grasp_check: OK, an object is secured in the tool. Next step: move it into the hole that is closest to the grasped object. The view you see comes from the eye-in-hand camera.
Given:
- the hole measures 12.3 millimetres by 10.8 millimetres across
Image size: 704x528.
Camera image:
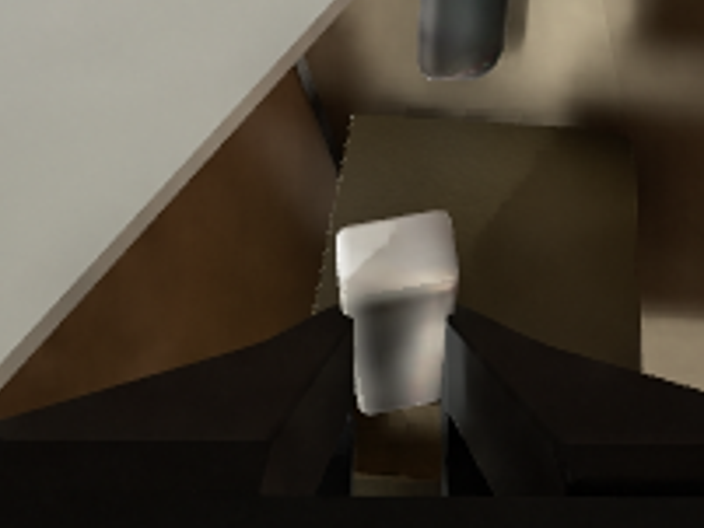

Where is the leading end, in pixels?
(394, 380)

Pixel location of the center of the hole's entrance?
(393, 438)

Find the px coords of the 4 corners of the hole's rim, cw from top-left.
(349, 397), (447, 405), (440, 480), (337, 471)

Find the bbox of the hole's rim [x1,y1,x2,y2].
[337, 397, 447, 480]

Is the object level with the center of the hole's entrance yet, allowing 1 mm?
no

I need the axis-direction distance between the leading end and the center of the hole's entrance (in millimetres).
7.2 mm

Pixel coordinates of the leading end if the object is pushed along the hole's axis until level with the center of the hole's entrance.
(394, 415)

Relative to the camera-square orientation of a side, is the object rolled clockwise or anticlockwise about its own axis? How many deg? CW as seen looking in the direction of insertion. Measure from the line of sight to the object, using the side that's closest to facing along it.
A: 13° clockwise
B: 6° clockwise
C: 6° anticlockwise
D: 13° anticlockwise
C

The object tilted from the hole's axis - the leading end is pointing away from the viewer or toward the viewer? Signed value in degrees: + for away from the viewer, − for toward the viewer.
7

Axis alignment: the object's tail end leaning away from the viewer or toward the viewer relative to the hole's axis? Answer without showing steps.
toward

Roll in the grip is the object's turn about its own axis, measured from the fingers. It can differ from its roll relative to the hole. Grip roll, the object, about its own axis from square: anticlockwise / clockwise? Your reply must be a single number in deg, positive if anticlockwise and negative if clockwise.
6

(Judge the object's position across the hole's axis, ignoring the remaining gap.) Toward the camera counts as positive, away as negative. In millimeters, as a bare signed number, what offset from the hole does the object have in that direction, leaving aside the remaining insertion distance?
-3.3

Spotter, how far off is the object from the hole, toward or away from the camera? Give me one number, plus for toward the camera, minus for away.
-3.3 mm

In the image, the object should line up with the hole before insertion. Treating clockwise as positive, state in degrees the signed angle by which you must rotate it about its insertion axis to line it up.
+12°

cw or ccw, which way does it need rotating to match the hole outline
cw
